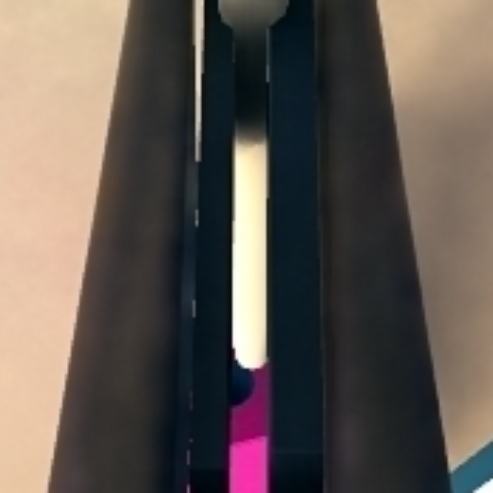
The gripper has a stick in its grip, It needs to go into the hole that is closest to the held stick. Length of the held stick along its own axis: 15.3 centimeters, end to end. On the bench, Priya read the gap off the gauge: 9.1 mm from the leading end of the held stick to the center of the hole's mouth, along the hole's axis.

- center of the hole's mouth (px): (225, 383)

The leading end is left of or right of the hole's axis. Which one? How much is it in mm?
2.7 mm right
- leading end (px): (252, 354)
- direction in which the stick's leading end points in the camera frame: [-0.03, 0.41, 0.91]

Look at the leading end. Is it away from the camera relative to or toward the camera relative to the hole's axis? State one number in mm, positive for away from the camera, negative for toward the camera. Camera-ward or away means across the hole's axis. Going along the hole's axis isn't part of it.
-2.2

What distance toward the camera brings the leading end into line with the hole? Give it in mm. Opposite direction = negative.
-2.2
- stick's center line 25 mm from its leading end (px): (252, 275)
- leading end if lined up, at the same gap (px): (223, 335)

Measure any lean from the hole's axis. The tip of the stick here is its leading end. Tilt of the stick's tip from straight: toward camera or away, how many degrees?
Away, 15°
